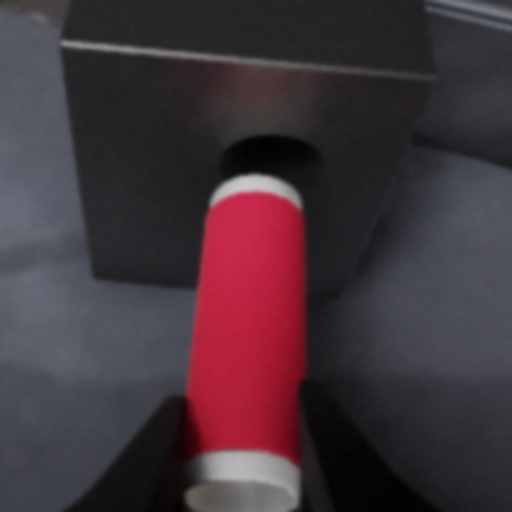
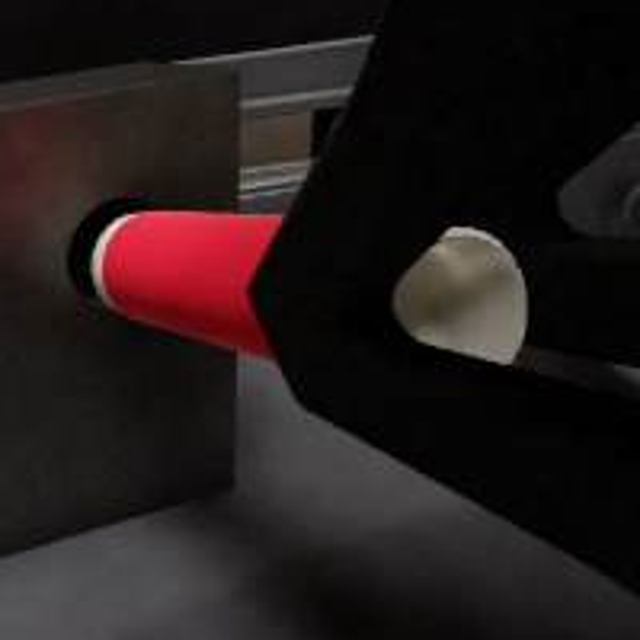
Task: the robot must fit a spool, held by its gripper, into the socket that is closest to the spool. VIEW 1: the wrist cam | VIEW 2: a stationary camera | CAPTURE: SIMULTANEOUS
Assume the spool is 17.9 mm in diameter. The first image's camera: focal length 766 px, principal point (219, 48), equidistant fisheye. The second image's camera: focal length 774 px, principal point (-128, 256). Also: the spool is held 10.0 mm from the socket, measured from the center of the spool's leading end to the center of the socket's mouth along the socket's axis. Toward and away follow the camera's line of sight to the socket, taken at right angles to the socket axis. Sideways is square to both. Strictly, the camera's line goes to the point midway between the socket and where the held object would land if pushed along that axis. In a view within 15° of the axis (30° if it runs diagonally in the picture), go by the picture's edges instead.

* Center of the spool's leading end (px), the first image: (256, 205)
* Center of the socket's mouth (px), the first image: (272, 167)
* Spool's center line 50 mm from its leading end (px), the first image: (243, 455)
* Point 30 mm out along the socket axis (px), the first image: (267, 308)
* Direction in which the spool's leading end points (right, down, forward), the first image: [0.07, -0.57, 0.82]
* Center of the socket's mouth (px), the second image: (120, 253)
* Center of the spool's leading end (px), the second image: (137, 264)
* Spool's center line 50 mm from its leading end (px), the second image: (392, 306)
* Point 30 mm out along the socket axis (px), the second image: (232, 308)
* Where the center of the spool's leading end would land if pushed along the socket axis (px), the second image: (106, 248)
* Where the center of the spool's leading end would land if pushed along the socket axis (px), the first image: (258, 162)

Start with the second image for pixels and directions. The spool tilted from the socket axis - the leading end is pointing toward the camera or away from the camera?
Away

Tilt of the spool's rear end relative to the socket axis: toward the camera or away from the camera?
Toward

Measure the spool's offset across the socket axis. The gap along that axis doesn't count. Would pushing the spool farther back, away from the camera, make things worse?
No

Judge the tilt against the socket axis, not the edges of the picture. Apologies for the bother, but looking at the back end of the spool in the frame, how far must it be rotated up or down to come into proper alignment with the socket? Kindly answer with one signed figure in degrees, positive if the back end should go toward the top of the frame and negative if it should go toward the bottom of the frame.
-9°

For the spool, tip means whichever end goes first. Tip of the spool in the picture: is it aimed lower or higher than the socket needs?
lower
